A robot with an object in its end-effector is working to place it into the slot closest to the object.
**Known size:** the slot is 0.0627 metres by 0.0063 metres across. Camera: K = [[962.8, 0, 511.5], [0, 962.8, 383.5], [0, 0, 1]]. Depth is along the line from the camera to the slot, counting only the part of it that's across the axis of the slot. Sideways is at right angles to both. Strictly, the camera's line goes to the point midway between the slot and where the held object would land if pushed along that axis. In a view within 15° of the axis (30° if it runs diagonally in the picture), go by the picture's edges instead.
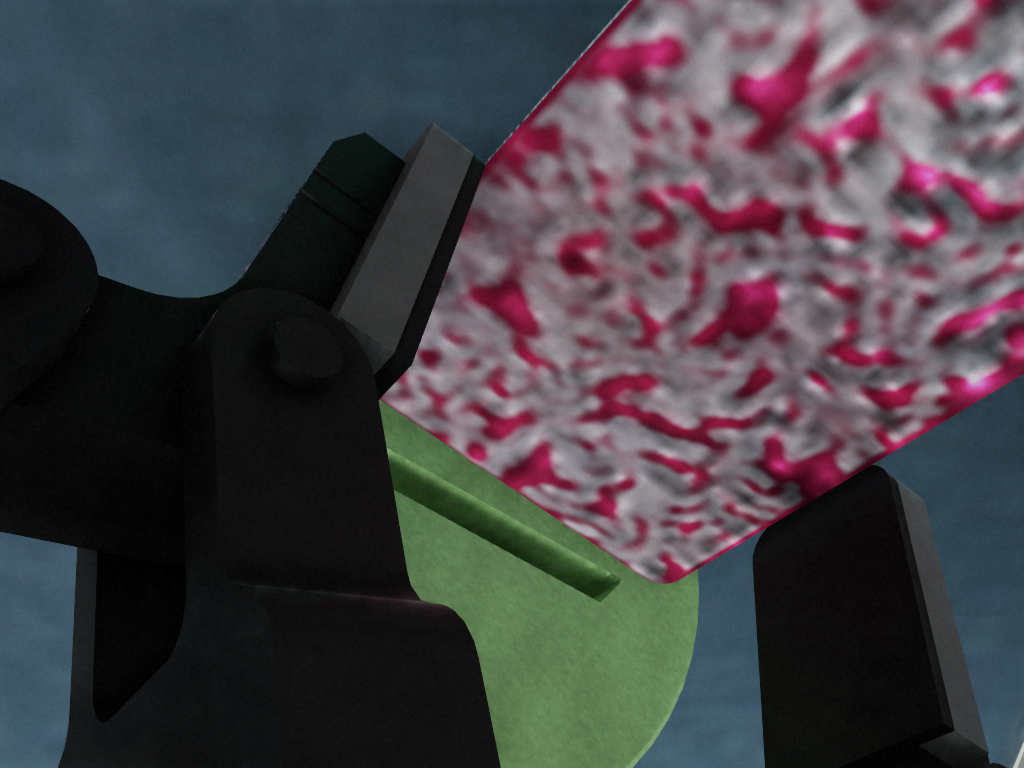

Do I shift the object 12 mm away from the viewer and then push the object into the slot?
Not yet. Swing the object's tail end 13.3° toward the viewer, pivoting on its leading end. Then make that move, and push it straight in.
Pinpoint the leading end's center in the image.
(506, 479)
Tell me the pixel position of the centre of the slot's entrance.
(465, 509)
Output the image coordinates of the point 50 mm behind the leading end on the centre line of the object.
(794, 247)
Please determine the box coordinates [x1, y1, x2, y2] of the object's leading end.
[321, 356, 664, 585]
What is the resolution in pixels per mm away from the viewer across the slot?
5.0
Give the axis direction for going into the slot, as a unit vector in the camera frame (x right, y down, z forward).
[-0.48, 0.46, 0.75]
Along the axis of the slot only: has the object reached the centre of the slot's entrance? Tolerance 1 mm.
no
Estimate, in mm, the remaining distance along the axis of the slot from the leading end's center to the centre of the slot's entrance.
30 mm
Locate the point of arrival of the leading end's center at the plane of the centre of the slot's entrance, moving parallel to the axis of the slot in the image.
(415, 552)
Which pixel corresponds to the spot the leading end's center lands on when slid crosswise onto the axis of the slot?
(558, 434)
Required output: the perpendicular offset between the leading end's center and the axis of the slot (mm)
12 mm
